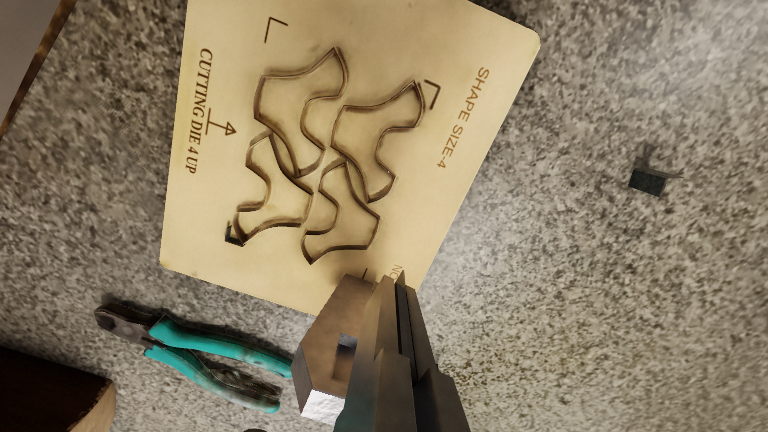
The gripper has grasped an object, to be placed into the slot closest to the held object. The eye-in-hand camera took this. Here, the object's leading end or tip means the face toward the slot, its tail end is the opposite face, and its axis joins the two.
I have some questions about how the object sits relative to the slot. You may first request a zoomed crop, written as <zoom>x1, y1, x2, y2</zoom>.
<zoom>280, 222, 490, 432</zoom>
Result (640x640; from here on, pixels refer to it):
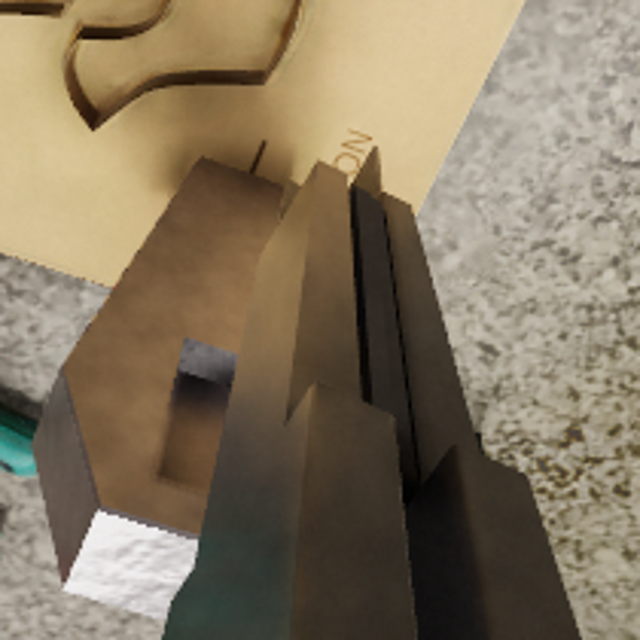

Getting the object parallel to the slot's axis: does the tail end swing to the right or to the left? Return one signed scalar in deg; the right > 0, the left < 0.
-5.0

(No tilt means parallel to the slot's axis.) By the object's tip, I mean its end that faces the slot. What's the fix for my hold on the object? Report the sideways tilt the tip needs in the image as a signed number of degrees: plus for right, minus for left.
5.0°

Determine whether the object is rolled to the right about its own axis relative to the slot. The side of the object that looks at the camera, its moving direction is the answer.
No

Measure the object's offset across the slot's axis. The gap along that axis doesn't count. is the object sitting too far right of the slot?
yes

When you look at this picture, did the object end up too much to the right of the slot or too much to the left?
right

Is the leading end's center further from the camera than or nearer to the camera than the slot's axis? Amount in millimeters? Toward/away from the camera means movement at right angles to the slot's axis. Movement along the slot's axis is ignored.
0.3 mm nearer

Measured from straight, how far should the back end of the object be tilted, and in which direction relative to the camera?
12.2°, toward the camera

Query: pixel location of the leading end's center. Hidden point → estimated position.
[308, 232]

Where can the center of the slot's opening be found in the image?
[204, 411]

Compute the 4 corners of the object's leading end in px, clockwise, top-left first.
[285, 182], [339, 212], [337, 293], [270, 257]

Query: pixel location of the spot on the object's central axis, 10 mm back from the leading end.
[344, 171]

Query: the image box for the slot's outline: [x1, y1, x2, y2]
[151, 336, 247, 501]

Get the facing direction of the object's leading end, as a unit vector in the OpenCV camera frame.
[-0.49, 0.86, 0.15]

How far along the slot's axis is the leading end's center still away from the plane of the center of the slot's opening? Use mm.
37.1 mm

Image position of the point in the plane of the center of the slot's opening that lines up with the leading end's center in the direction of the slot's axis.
[218, 421]
